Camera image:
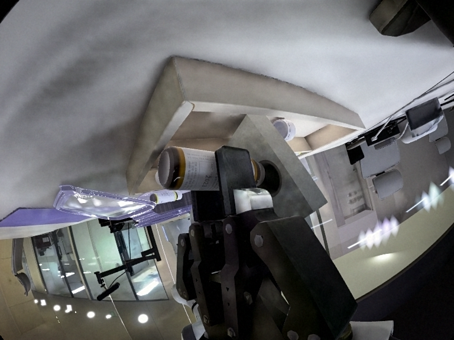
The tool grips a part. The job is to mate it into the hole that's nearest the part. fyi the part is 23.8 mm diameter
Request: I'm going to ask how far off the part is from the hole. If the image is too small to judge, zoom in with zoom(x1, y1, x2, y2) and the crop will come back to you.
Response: zoom(140, 80, 350, 290)
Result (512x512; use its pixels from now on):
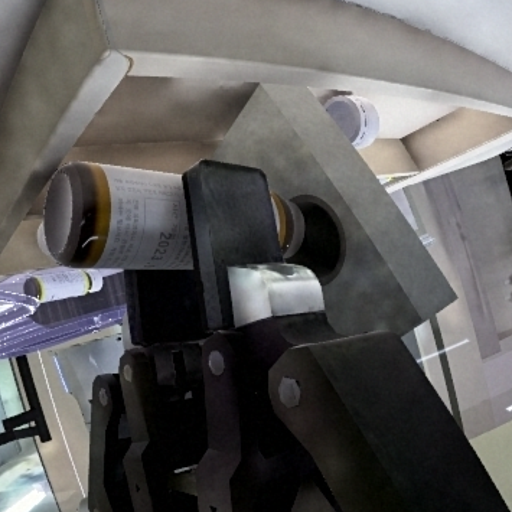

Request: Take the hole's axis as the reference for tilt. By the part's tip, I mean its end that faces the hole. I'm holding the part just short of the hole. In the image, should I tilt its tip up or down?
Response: Up

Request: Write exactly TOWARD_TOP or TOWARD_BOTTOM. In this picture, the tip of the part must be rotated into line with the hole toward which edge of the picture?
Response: TOWARD_TOP

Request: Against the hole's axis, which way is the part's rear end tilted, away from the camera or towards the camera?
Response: Towards

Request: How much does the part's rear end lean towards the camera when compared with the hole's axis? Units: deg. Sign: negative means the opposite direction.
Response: 2.3

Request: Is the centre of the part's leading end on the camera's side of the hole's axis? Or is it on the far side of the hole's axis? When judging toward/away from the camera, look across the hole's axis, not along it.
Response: Far side

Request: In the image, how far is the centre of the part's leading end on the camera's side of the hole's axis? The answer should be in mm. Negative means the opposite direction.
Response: -4.2
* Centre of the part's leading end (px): x=282, y=229
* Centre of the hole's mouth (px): x=307, y=241
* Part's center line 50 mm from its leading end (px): x=139, y=219
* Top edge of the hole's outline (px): x=298, y=202
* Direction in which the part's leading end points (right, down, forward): [0.78, 0.06, 0.62]
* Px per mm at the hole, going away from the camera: 2.4
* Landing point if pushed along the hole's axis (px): x=294, y=226
